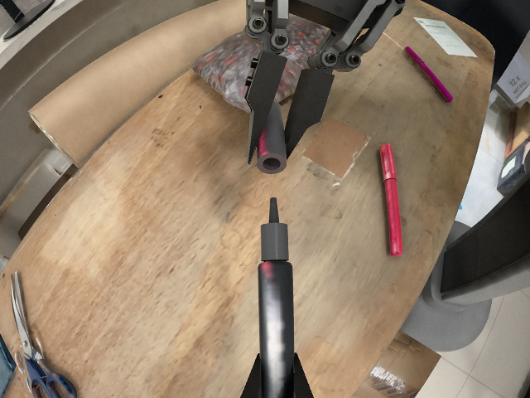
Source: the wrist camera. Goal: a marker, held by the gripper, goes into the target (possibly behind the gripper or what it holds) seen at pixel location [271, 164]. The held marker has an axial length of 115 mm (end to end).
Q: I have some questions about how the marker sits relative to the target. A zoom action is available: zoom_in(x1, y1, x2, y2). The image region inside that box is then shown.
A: zoom_in(170, 100, 360, 290)
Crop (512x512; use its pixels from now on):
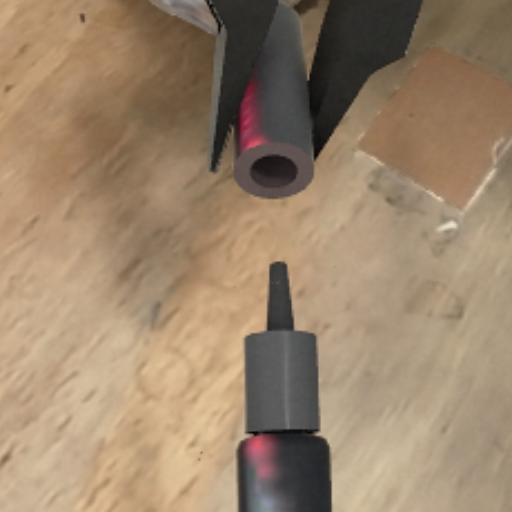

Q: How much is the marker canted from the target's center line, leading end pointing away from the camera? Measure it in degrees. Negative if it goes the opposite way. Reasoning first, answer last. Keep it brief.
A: If it were straight, the marker would be seen about 53° from end-on
It's seen about 72° from end-on
Its rear end leans 72 - 53 = 19° further from the camera, so its leading end points nearer to the camera
Answer: -19

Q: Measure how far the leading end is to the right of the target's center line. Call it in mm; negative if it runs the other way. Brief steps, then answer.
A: Leading end at (278, 263), target at (273, 171)
Gap along the axis ≈ 23.6 mm
Pushed straight in, it lands at (275, 160)
Its miss has a component of 2.0 px to the right
Scale that way ≈ 5.39 px/mm
Offset = 2.0 / 5.39 = 0.4 mm
Answer: 0.4

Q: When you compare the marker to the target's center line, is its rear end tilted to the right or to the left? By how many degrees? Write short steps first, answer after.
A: Leading end at (278, 263)
30 mm back along its center line: (283, 449)
If it were straight, that would be at (282, 434)
The difference has a component of 1.0 px to the right
At about 6.75 px/mm, that's 1.0 / 6.75 = 0.1 mm
Its rear end leans asin(0.1 / 30) = 0° that way
Answer: 0 deg

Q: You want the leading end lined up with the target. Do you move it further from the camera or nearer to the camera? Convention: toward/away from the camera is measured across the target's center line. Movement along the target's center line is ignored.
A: Further

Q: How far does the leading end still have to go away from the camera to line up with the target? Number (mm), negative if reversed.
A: 3.1
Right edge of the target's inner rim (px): (298, 171)
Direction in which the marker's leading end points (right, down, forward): [-0.02, -0.95, 0.30]
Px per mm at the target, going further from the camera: 3.7
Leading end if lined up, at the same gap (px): (276, 274)
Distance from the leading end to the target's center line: 3.1 mm
